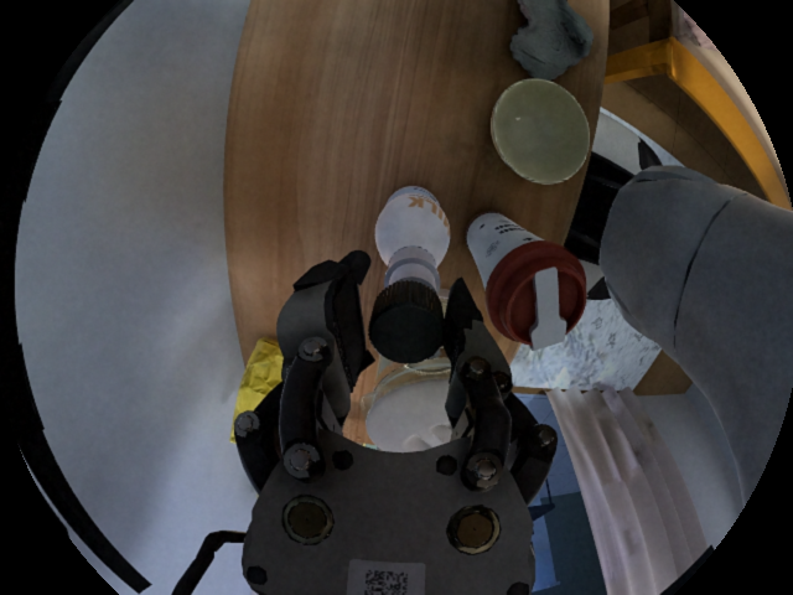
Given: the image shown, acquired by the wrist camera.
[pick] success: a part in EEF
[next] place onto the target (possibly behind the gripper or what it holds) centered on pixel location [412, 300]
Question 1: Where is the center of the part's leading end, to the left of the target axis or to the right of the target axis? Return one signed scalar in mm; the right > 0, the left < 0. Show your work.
Leading end at (407,311), target at (412,300)
Gap along the axis ≈ 15.8 mm
Pushed straight on, it lands at (408,294)
Its miss has a component of 3.7 px to the left
Scale that way ≈ 1.98 px/mm
Offset = 3.7 / 1.98 = 1.9 mm
=> -1.9

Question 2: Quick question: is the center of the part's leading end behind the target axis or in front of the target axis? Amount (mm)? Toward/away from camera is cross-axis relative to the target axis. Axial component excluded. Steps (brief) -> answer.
Leading end at (407,311), target at (412,300)
Gap along the axis ≈ 15.8 mm
Pushed straight on, it lands at (408,294)
Its miss has a component of 5.1 px toward the viewer
Scale that way ≈ 1.73 px/mm
Offset = 5.1 / 1.73 = 2.9 mm
=> In front, 2.9 mm
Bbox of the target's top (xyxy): [386, 276, 437, 321]
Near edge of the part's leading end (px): (408,280)
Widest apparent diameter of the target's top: 51 px
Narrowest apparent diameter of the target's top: 44 px
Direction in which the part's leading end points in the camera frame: [0.05, -0.48, 0.87]
